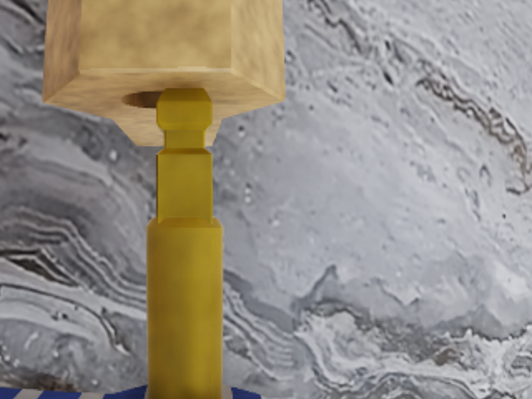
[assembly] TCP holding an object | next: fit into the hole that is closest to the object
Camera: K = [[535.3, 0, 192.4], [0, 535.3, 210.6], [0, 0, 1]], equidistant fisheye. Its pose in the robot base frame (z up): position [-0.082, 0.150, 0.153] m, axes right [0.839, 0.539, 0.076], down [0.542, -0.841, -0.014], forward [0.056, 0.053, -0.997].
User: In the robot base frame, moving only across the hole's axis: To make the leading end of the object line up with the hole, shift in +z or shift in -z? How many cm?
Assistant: -z, 1.04 cm

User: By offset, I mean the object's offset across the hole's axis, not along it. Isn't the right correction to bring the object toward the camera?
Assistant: No

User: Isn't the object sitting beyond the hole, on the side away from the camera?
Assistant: No

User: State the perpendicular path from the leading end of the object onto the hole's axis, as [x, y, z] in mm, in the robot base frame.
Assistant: [-2.8, -1.8, -10.4]

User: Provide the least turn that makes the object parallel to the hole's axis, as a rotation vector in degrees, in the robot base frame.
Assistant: [-1, 0, 0]

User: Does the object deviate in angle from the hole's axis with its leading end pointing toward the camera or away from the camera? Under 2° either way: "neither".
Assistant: neither

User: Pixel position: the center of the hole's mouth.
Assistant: (162, 100)

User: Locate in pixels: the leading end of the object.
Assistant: (184, 91)

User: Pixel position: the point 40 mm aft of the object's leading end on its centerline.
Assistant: (184, 344)

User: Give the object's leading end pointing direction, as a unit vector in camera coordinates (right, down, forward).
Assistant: [0.00, -1.00, 0.00]

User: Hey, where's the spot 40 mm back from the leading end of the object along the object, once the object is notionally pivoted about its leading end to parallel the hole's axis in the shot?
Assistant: (184, 345)

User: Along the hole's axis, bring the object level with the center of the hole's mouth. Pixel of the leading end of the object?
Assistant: (184, 86)
